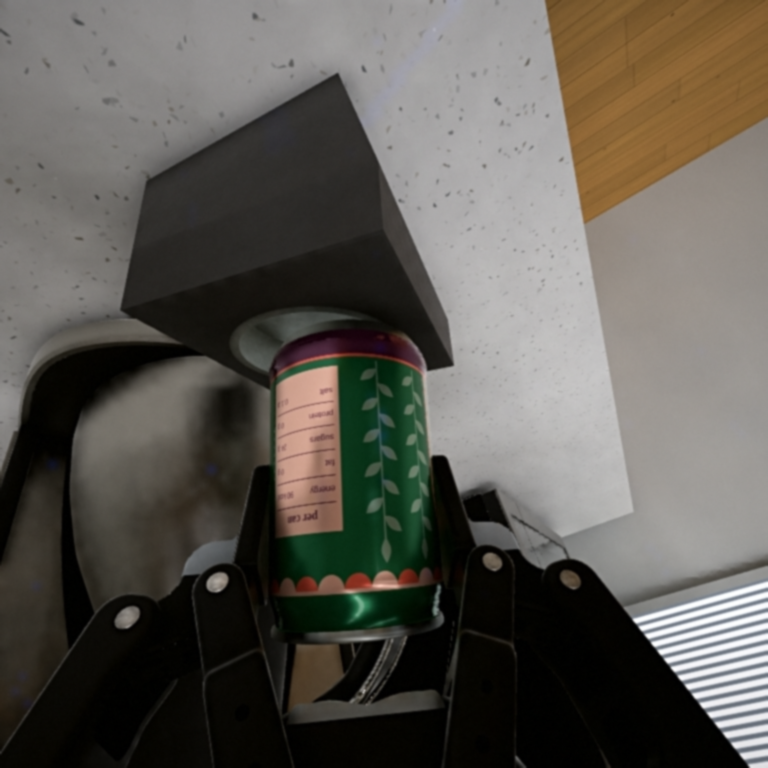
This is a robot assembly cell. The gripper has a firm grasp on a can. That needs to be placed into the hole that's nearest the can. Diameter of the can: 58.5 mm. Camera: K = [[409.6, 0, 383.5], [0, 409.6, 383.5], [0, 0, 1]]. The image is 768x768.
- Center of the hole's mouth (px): (317, 351)
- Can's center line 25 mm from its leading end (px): (350, 415)
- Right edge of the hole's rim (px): (391, 351)
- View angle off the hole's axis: 63.7 deg
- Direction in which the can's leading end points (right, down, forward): [-0.07, -0.91, 0.40]
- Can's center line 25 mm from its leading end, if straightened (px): (350, 416)
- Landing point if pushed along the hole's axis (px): (347, 340)
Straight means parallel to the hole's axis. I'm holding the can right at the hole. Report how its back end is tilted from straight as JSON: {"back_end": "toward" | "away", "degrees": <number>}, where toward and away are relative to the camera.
{"back_end": "toward", "degrees": 2.3}
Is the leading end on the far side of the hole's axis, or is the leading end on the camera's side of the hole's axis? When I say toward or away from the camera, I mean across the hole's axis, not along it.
Camera's side
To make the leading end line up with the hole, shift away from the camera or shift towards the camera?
Away
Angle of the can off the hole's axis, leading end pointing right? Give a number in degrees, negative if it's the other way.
-0.2
